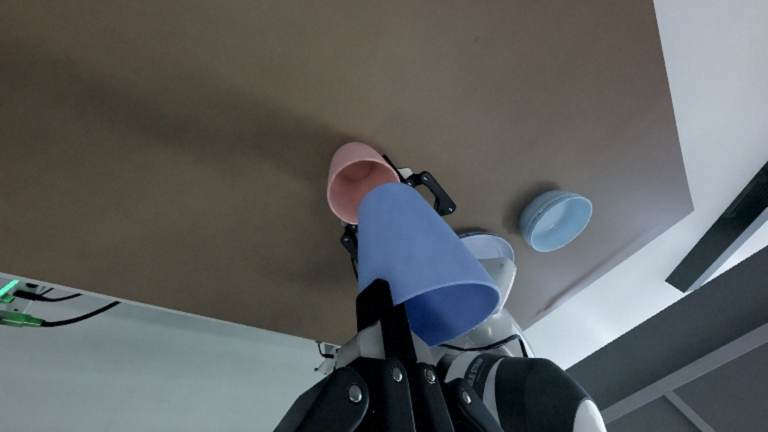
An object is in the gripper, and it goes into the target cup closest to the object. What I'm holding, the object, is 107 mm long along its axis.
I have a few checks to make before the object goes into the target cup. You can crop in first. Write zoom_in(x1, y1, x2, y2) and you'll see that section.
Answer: zoom_in(200, 80, 500, 380)
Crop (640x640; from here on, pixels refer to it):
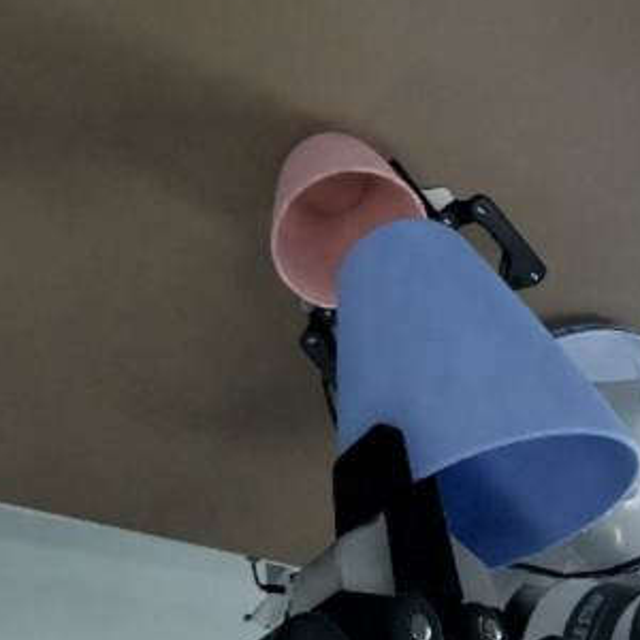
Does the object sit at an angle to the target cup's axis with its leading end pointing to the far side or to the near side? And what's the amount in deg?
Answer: 8.6° to the near side
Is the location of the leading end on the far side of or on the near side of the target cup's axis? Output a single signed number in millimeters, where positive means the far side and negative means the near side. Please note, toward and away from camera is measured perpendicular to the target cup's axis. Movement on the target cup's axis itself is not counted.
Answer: -3.8
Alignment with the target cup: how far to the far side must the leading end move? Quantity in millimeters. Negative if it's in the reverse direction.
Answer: 3.8
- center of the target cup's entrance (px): (352, 244)
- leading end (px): (403, 271)
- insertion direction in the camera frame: [-0.23, -0.53, 0.82]
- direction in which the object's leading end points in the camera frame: [-0.23, -0.65, 0.72]
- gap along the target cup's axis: 45.5 mm
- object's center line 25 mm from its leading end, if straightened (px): (419, 304)
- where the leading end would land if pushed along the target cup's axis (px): (380, 225)
